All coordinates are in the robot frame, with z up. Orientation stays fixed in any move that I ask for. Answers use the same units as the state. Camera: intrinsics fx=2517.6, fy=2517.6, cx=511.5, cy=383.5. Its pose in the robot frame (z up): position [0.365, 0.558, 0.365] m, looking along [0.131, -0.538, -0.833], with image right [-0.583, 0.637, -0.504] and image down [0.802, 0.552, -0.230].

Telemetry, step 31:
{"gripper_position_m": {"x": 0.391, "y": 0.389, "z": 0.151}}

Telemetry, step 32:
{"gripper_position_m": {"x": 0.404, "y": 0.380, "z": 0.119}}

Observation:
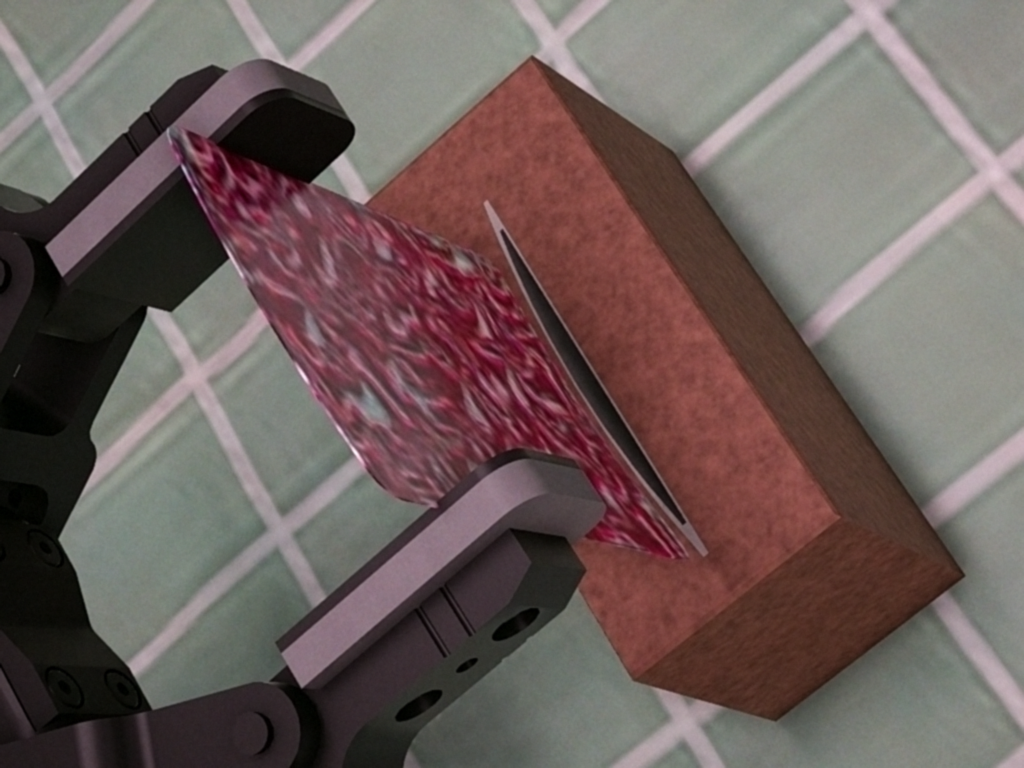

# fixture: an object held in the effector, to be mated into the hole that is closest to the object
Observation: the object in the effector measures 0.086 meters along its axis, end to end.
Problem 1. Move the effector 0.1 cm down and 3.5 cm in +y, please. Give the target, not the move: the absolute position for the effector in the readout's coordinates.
{"x": 0.404, "y": 0.415, "z": 0.118}

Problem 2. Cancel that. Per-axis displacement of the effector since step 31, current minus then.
{"x": 0.013, "y": -0.009, "z": -0.032}

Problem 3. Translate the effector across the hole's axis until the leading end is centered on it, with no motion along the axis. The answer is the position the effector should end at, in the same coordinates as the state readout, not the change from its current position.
{"x": 0.402, "y": 0.372, "z": 0.119}
